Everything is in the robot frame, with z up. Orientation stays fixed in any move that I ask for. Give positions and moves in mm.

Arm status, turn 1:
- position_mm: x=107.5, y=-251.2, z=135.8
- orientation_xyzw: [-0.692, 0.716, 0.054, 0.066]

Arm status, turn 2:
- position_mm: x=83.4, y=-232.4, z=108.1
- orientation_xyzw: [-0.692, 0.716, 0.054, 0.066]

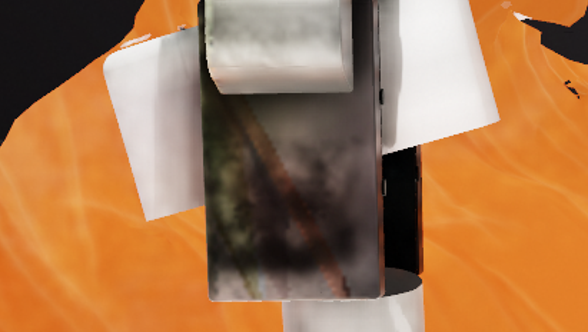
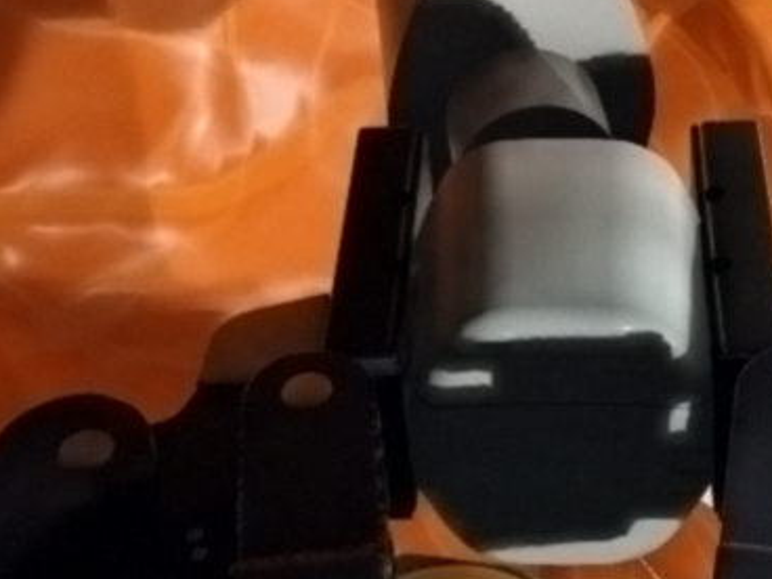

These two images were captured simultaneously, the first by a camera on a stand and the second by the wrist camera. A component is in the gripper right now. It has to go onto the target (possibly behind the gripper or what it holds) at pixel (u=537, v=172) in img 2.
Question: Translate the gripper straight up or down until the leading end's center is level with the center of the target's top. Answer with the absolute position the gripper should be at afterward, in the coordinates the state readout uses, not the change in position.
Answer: x=83.4, y=-232.4, z=93.5
